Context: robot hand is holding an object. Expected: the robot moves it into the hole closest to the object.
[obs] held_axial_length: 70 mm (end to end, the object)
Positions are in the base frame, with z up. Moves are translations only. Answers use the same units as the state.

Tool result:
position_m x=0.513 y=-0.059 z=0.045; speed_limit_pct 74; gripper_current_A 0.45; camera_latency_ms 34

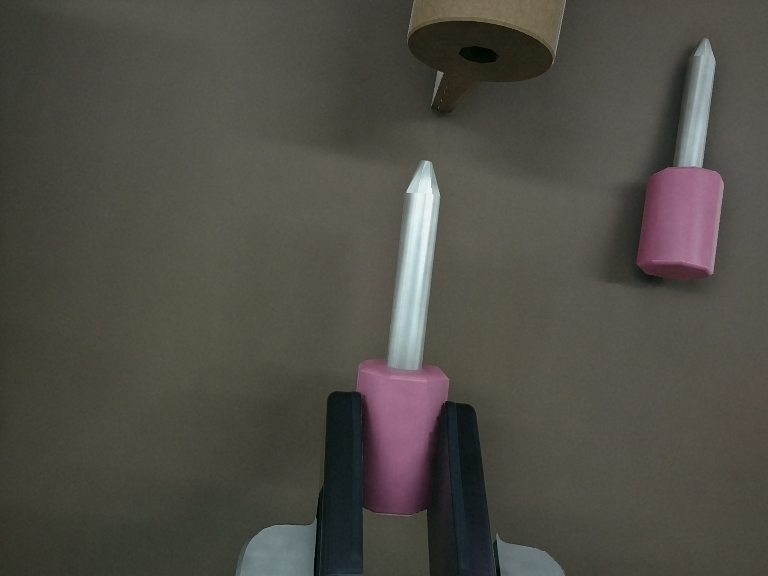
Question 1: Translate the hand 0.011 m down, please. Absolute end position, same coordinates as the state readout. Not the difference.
x=0.513 y=-0.059 z=0.034
